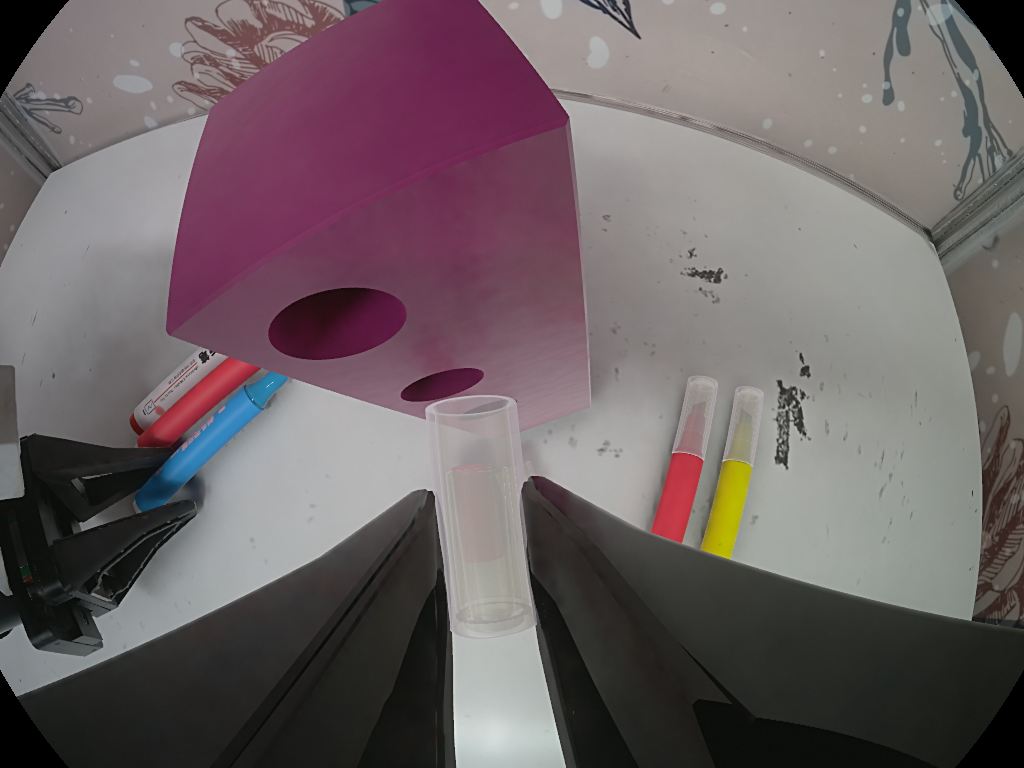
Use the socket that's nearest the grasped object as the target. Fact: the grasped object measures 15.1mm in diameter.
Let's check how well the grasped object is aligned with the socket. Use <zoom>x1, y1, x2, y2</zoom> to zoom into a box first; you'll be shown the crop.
<zoom>260, 230, 790, 760</zoom>
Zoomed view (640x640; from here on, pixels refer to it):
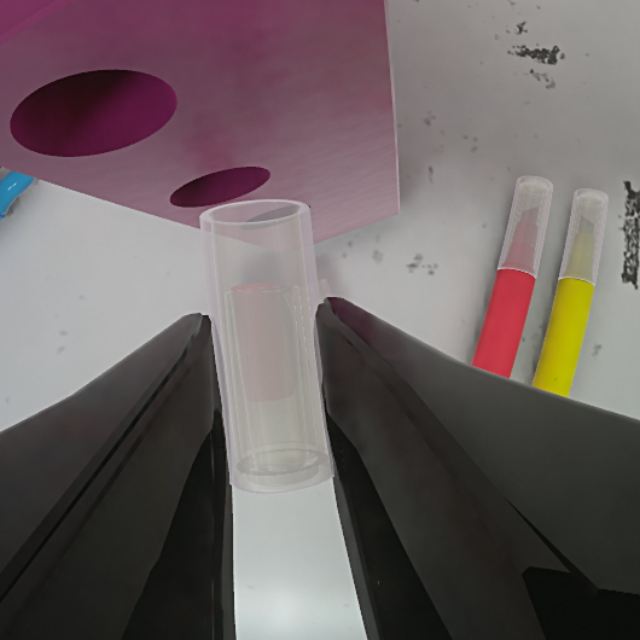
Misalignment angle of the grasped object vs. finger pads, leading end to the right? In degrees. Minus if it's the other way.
0
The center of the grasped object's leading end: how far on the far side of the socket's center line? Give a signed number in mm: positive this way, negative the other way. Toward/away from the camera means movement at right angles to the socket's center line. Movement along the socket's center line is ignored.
-8.5
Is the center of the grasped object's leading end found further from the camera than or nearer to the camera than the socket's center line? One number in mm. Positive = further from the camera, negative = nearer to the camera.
-8.5
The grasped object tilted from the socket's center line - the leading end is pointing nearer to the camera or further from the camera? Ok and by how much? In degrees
1° nearer
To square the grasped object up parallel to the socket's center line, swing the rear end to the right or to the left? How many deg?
11° right
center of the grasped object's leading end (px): (254, 212)
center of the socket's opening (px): (220, 188)
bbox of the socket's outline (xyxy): [169, 166, 270, 207]
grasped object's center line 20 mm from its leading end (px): (269, 359)
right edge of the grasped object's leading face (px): (309, 207)
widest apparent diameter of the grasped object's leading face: 110 px
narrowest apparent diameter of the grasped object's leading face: 24 px
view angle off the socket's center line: 73°
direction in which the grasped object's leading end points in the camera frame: [-0.11, -0.96, 0.26]
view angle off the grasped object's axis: 78°
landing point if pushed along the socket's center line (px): (240, 164)
